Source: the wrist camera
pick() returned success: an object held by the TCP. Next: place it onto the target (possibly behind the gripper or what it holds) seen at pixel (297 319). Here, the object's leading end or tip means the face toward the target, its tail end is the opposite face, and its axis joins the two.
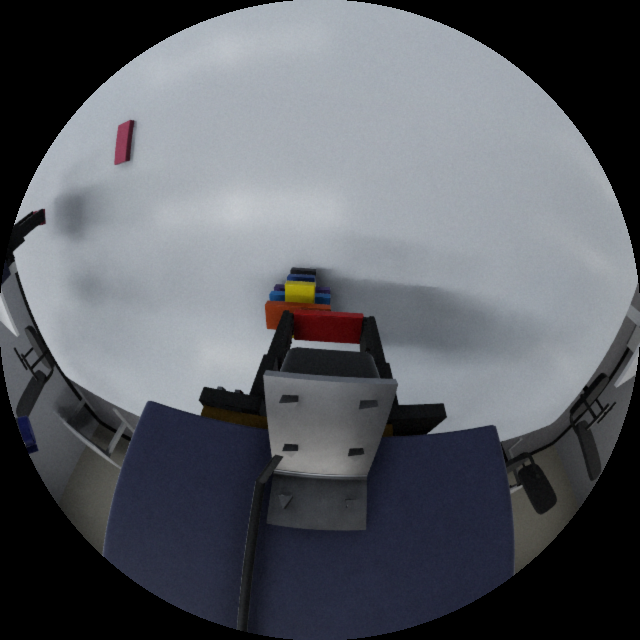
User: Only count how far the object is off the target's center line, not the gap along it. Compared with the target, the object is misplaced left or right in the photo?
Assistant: Right
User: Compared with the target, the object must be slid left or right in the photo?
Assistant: Left
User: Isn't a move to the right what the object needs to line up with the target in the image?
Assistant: No
